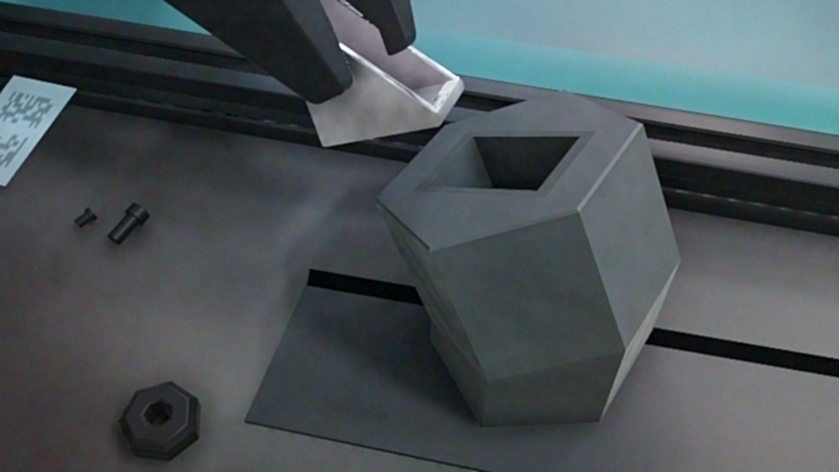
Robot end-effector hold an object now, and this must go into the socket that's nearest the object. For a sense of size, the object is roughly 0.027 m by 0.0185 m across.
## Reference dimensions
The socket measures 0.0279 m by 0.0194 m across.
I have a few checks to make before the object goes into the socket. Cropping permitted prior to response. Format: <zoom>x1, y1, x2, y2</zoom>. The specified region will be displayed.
<zoom>200, 0, 650, 450</zoom>
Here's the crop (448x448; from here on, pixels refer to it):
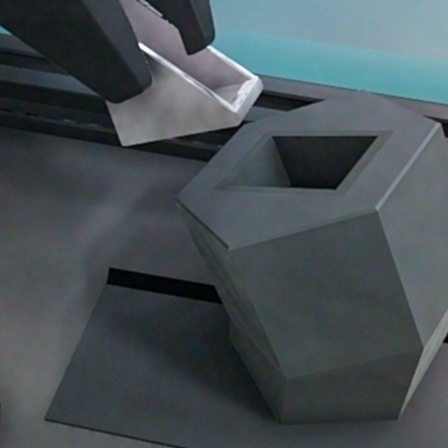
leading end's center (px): (194, 117)
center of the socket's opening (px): (301, 161)
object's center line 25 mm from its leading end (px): (156, 4)
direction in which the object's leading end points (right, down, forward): [0.29, 0.86, 0.42]
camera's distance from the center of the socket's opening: 20.3 cm
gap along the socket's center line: 16 mm
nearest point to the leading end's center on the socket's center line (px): (277, 97)
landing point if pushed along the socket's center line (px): (220, 178)
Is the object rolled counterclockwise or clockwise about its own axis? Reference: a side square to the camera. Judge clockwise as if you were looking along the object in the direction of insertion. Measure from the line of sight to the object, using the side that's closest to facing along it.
clockwise
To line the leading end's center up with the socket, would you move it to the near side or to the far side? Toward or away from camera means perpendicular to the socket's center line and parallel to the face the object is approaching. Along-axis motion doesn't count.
near side
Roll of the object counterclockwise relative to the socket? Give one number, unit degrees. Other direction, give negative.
20
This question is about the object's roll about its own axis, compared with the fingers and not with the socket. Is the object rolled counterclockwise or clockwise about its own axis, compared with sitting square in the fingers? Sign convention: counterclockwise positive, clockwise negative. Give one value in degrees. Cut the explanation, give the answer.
17
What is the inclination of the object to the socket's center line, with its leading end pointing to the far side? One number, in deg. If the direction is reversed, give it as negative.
-6
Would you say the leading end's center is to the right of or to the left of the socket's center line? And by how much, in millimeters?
left, 18 mm
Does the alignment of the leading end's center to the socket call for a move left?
no
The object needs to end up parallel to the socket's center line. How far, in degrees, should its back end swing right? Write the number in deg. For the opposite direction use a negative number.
-5
